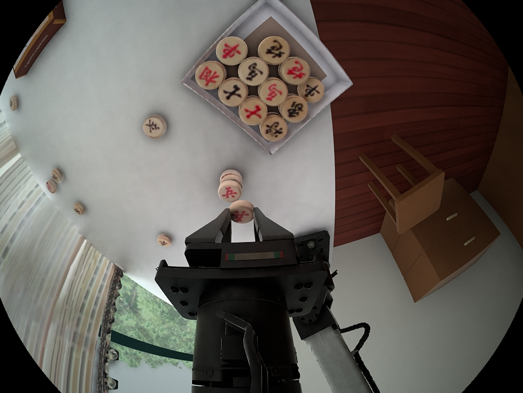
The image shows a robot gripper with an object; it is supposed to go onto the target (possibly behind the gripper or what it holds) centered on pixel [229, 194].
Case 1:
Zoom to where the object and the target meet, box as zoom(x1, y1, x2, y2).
zoom(190, 160, 290, 260)
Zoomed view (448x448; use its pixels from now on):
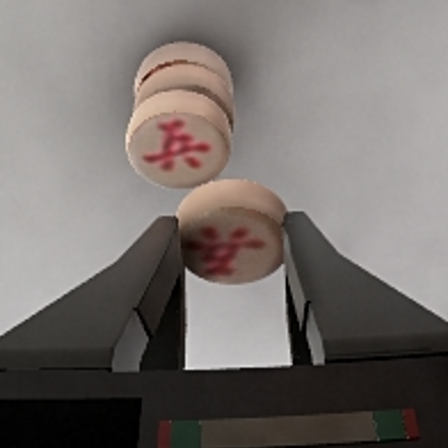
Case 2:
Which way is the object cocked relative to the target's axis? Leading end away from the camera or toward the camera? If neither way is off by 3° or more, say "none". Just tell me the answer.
none
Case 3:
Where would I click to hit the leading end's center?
[232, 217]
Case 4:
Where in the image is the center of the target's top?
[178, 153]
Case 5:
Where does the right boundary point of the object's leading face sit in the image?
[288, 219]
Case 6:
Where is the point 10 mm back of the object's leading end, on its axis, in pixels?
[232, 249]
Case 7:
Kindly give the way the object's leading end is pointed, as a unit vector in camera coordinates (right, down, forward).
[-0.08, -0.66, 0.75]
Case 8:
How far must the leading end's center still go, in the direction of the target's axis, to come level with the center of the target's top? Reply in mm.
23 mm
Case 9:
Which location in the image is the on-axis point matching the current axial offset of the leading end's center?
[173, 217]
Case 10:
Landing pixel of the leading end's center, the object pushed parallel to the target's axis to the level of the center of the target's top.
[232, 154]
